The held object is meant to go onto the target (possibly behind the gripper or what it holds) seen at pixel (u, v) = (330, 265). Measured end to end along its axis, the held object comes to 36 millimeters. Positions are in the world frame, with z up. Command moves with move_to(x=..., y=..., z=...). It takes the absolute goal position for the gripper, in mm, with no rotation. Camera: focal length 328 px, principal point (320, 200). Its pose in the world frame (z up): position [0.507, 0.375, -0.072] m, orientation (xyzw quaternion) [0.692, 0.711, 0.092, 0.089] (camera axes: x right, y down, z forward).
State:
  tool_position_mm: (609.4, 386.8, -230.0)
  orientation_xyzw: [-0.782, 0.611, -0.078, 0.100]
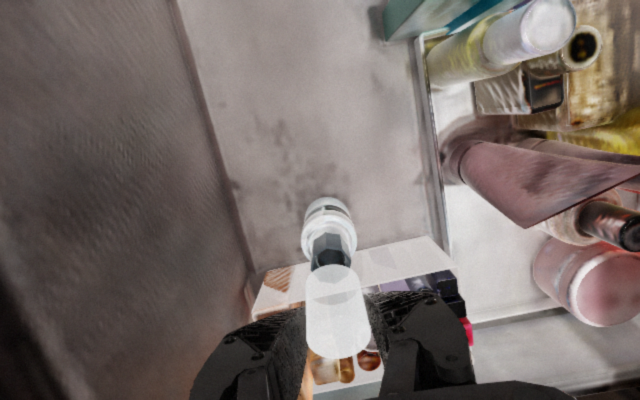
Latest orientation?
[-0.782, 0.611, -0.078, 0.100]
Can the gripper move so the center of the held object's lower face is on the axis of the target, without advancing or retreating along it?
move_to(x=604.9, y=386.2, z=-230.0)
